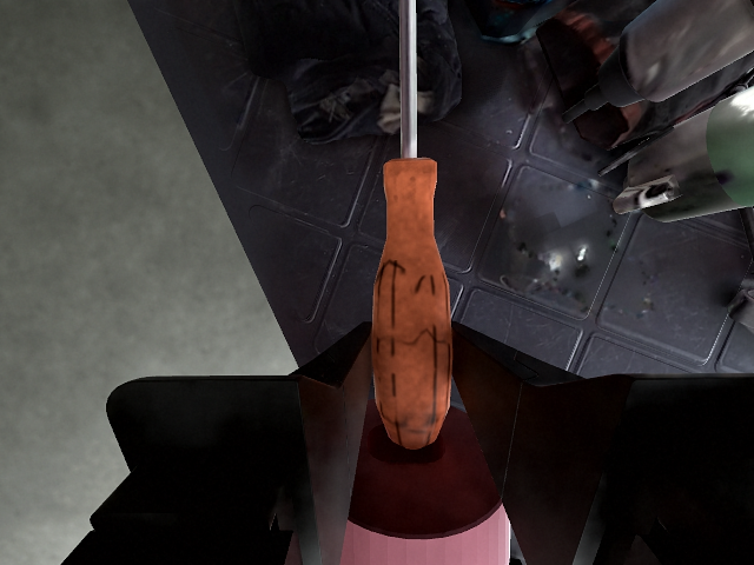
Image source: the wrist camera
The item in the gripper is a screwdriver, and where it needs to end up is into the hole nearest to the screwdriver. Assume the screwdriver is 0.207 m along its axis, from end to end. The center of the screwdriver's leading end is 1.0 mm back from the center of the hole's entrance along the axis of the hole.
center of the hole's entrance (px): (405, 440)
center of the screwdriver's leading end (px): (412, 440)
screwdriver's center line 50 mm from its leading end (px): (410, 321)
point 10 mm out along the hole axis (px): (405, 417)
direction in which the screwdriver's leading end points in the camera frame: [0.02, 0.99, 0.11]
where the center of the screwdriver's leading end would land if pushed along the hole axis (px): (412, 442)
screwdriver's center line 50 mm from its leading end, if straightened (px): (411, 319)
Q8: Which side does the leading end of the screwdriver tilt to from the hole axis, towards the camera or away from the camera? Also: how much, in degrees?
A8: away, 4°
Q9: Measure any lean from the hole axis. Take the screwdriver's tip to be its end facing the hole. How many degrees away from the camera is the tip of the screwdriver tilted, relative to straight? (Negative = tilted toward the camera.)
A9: 4°
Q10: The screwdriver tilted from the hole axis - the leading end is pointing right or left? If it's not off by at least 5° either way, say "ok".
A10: ok
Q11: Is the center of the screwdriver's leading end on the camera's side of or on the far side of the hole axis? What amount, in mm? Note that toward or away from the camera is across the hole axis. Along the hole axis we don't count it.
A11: camera's side, 0.6 mm
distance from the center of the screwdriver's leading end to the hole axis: 2.8 mm
